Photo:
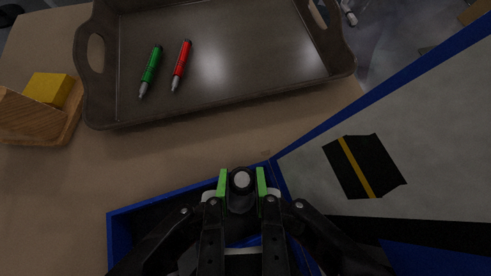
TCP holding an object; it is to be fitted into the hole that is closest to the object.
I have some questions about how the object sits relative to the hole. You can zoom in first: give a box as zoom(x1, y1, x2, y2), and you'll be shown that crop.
zoom(190, 130, 290, 230)
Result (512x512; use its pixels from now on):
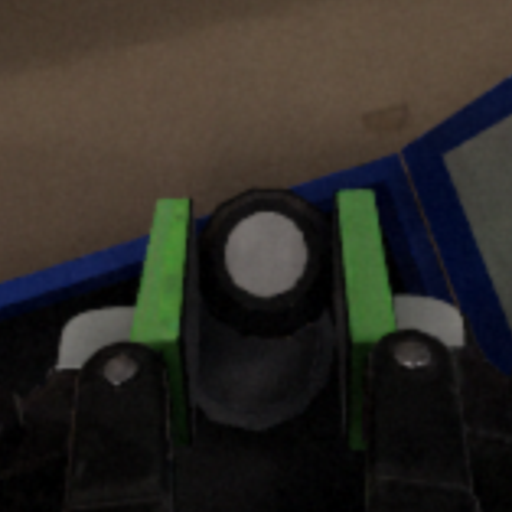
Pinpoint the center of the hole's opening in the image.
[252, 339]
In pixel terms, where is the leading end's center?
[268, 269]
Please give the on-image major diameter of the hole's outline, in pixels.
143
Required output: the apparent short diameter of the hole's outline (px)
133
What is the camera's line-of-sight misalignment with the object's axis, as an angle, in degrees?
6
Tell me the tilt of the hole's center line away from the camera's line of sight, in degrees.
3
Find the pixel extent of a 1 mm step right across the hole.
4.2
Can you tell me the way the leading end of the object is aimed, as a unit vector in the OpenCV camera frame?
[0.00, 0.38, 0.93]
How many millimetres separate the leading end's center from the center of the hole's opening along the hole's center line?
Hard to tell from nearly end-on: about 14 to 35 mm. A side view would help.
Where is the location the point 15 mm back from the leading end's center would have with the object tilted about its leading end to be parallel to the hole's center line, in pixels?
[266, 265]
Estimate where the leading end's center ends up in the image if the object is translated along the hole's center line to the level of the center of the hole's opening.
[271, 274]
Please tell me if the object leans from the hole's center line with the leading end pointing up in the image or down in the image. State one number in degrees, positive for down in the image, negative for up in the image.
3
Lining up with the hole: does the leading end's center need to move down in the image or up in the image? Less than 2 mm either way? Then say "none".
down
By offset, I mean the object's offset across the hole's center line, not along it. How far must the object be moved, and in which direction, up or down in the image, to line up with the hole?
14.8 mm down
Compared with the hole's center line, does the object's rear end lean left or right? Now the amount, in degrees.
0°
